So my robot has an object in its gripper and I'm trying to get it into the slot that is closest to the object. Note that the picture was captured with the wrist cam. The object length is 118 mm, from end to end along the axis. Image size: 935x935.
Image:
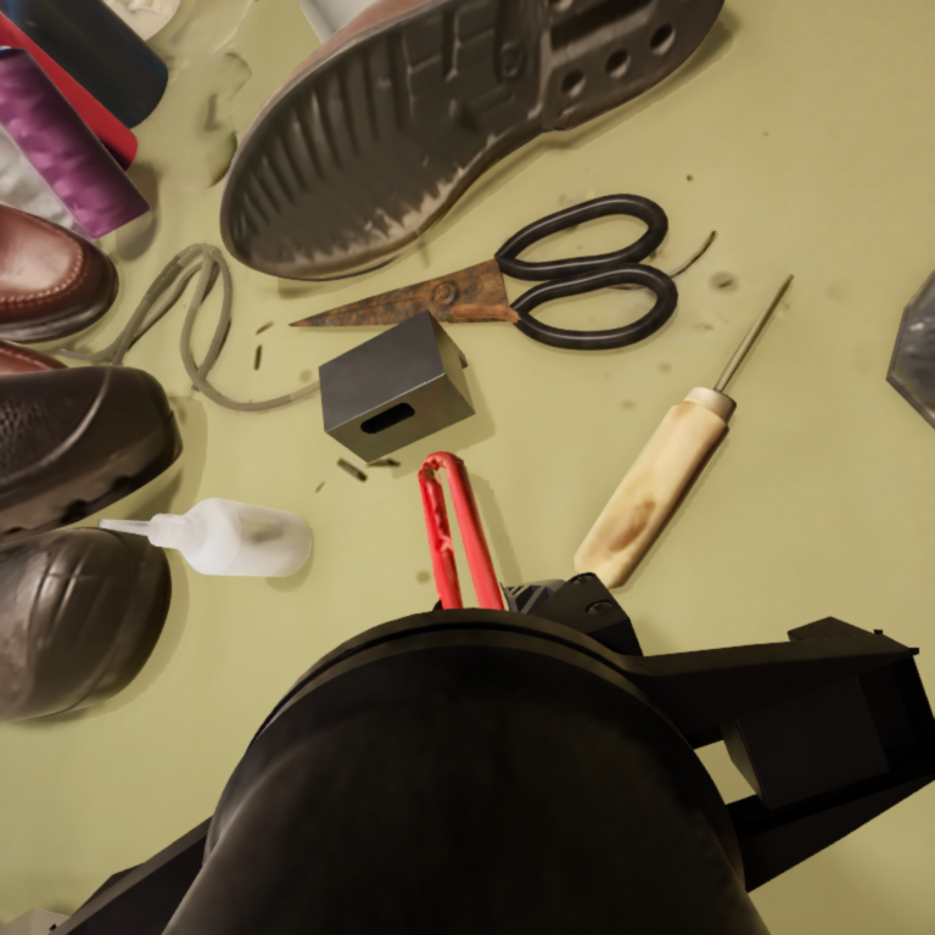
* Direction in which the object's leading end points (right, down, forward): [-0.20, -0.87, 0.45]
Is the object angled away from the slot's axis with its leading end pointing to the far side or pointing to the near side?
Near side
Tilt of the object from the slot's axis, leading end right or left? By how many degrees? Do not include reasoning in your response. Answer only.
1 deg right
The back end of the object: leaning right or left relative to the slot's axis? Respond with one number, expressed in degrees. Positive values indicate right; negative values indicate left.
-1
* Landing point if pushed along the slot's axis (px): (431,430)
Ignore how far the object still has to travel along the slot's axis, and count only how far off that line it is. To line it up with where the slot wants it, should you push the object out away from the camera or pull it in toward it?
Pull in
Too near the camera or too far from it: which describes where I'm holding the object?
Too far from it.
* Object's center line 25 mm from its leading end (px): (446,504)
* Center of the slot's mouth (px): (386,419)
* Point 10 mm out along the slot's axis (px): (389,438)
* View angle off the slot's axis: 52 deg
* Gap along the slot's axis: 12 mm
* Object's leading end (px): (436,452)
